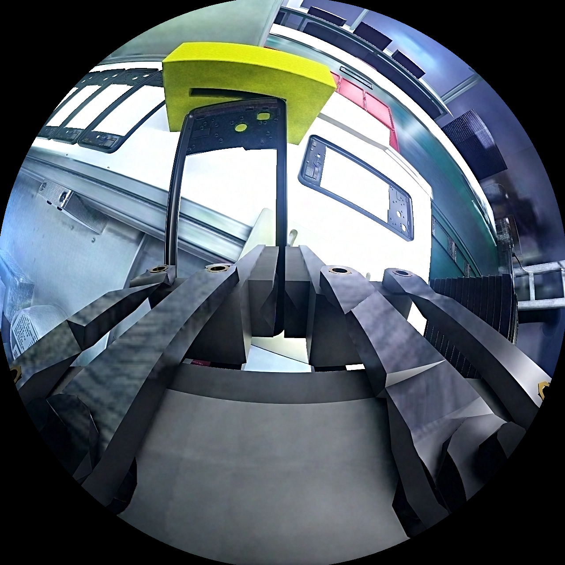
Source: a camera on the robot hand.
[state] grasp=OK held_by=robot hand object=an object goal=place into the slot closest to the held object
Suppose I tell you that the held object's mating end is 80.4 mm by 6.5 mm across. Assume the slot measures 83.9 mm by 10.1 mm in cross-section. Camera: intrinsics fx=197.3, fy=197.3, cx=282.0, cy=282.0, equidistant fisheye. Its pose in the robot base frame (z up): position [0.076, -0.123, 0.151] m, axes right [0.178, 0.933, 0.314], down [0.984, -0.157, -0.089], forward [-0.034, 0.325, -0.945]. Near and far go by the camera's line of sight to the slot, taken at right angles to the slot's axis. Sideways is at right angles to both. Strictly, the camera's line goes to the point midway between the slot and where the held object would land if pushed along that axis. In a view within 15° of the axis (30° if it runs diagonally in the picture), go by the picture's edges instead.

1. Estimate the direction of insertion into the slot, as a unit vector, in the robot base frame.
[-0.98, 0.18, 0.00]

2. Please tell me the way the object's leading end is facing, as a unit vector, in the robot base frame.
[-0.98, 0.13, 0.17]

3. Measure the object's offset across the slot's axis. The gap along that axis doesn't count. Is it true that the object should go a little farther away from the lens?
Yes

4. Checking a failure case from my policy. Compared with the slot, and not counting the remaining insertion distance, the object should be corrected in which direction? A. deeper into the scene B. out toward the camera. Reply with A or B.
A

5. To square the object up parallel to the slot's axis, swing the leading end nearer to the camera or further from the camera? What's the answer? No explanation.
further

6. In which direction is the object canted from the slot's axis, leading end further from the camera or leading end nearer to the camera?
nearer

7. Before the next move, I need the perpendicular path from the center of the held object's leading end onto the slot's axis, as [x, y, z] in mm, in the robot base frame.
[0.0, 0.1, -1.8]

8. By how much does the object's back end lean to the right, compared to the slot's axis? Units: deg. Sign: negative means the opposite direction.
+3

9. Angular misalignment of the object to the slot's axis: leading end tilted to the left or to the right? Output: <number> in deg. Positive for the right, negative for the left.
-3

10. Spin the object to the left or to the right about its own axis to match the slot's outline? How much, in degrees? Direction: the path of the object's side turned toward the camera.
right, 19 degrees

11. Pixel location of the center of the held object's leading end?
(234, 102)

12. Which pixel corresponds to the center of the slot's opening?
(237, 94)

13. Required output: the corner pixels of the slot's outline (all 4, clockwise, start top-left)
(188, 88), (287, 99), (283, 107), (188, 97)

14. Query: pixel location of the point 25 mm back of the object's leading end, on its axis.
(231, 124)

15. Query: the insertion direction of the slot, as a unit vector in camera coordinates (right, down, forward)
[-0.01, -1.00, 0.09]

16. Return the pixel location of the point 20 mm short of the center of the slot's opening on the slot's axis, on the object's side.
(233, 106)

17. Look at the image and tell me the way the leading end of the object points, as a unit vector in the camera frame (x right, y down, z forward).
[0.00, -1.00, -0.08]

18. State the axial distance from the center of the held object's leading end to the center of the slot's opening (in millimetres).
16.7 mm

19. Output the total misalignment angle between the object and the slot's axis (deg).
10 degrees
